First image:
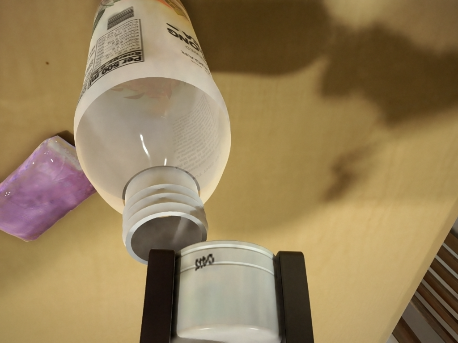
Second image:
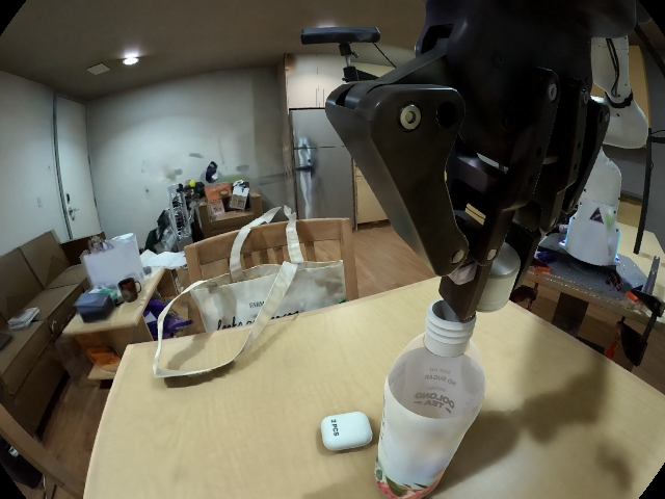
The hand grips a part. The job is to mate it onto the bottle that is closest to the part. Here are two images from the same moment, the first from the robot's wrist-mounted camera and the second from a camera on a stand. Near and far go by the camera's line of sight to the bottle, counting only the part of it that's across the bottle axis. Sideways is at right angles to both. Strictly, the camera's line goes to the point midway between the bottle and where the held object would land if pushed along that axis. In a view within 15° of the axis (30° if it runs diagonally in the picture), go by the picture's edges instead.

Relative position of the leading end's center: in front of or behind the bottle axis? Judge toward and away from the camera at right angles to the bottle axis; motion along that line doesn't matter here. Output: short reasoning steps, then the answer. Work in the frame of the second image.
The second image: leading end at (481, 289), bottle at (452, 309)
The first image: leading end at (224, 263), bottle at (167, 240)
Let g be the gap along the axis, d the offset away from the second image's camera, and s the offset to the right in the second image
s ≈ 13.0 mm
In the second image it looks 12.8 mm out along the axis: 0.85 g + 0.52 d - 0.03 s = 12.8
In the first image it looks 9.2 mm out along the axis: 0.75 g - 0.41 d + 0.52 s = 9.2
Solving: g = 9.0 mm, d = 10.6 mm
=> Behind
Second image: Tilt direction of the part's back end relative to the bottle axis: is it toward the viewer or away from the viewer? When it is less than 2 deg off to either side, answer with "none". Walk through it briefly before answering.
If it were straight, the part would be seen about 63° from end-on
It's seen about 47° from end-on
Its back end leans 63 - 47 = 16° toward the viewer, so its leading end points away from the viewer
=> Toward
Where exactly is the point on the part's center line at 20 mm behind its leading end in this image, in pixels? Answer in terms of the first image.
(224, 332)
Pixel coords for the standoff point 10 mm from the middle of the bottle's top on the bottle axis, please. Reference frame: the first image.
(170, 266)
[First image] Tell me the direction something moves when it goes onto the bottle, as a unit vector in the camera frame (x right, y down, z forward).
[-0.21, -0.61, 0.76]
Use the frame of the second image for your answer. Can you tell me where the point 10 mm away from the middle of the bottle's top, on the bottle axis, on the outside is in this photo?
(455, 292)
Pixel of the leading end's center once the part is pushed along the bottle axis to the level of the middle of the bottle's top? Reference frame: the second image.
(478, 304)
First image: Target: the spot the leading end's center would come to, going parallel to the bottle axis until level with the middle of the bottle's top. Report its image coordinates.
(218, 241)
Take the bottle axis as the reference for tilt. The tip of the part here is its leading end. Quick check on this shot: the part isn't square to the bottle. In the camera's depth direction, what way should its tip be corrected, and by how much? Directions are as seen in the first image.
Away from the camera, 13°
